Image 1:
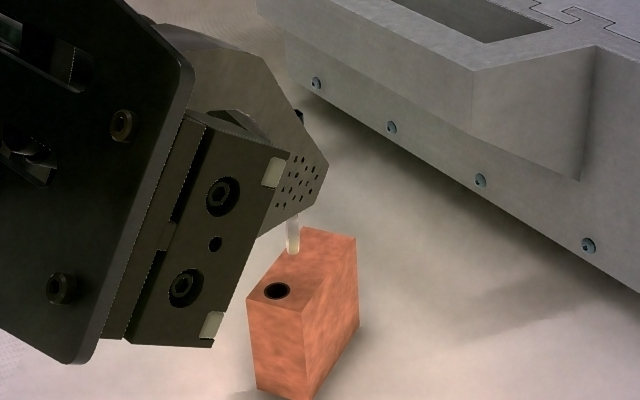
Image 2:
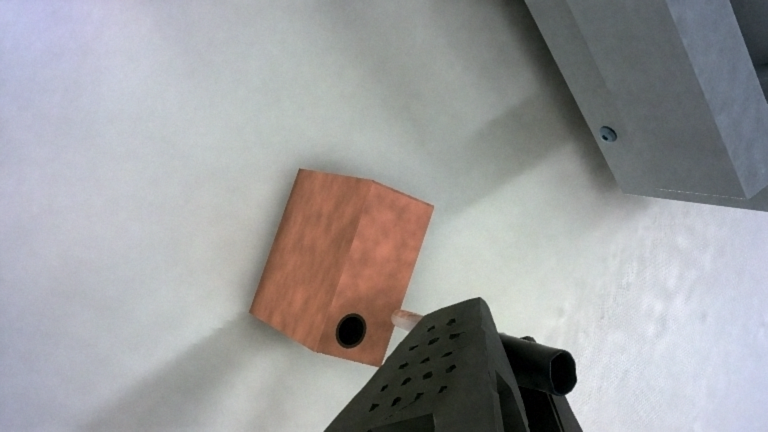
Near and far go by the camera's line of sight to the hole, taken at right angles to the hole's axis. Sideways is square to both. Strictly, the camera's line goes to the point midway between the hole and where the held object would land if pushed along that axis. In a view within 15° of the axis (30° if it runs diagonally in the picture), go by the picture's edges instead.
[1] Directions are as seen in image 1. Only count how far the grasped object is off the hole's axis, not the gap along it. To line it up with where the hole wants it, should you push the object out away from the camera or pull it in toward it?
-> Pull in
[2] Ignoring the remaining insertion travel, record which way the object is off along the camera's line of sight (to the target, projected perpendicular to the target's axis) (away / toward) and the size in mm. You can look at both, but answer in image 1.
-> Away, 4 mm
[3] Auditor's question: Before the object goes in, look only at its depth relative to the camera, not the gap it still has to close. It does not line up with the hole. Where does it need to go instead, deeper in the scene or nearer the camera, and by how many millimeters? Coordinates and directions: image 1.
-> Nearer the camera, 4 mm
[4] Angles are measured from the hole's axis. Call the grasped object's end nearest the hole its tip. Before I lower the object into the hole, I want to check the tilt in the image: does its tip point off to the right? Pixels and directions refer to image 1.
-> No
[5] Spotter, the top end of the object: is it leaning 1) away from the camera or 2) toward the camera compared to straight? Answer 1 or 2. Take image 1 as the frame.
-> 1
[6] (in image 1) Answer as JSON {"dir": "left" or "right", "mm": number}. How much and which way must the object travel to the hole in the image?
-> {"dir": "left", "mm": 6}
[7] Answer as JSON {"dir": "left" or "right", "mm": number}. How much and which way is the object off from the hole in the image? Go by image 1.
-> {"dir": "right", "mm": 6}
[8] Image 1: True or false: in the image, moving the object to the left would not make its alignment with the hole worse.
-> True
